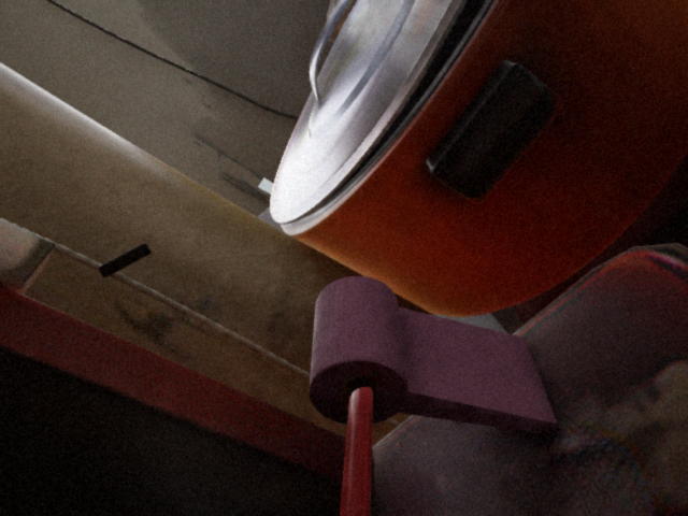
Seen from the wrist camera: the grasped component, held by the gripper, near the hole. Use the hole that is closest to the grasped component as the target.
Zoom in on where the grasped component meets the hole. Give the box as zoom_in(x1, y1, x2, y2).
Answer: zoom_in(210, 226, 500, 516)
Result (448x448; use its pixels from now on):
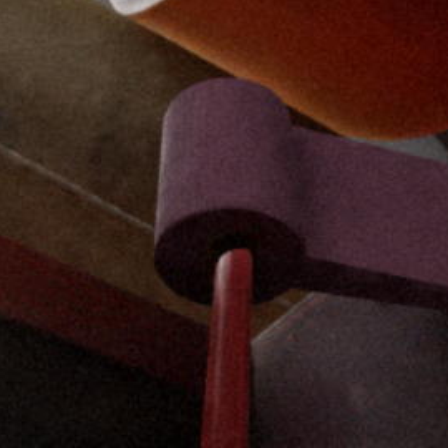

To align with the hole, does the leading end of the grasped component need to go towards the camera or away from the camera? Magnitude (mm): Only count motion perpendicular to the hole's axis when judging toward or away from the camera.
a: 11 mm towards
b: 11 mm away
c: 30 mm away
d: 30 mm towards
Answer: b

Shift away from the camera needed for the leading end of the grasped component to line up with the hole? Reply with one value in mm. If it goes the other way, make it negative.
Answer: 11

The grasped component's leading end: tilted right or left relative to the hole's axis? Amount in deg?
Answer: 4° right

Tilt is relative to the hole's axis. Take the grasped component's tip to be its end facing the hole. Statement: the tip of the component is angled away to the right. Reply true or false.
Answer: true

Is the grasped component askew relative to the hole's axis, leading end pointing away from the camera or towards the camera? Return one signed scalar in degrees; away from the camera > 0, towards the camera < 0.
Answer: -7

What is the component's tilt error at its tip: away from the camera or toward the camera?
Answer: The tip is off by 7° toward the camera.
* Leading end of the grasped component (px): [233, 263]
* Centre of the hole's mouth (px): [230, 261]
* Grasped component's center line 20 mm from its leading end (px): [228, 357]
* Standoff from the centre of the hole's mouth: 9 mm
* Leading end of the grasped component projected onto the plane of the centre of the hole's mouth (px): [232, 227]
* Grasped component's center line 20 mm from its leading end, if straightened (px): [235, 350]
